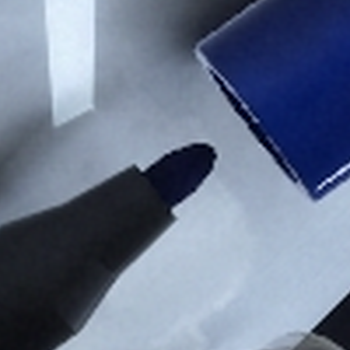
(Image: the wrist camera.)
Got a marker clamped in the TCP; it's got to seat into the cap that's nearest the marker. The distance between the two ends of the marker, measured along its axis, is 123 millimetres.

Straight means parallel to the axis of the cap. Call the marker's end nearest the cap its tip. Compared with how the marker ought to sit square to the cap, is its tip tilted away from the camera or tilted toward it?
Away from the camera
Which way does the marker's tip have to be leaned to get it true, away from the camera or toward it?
Toward
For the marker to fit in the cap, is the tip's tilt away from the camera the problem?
Yes
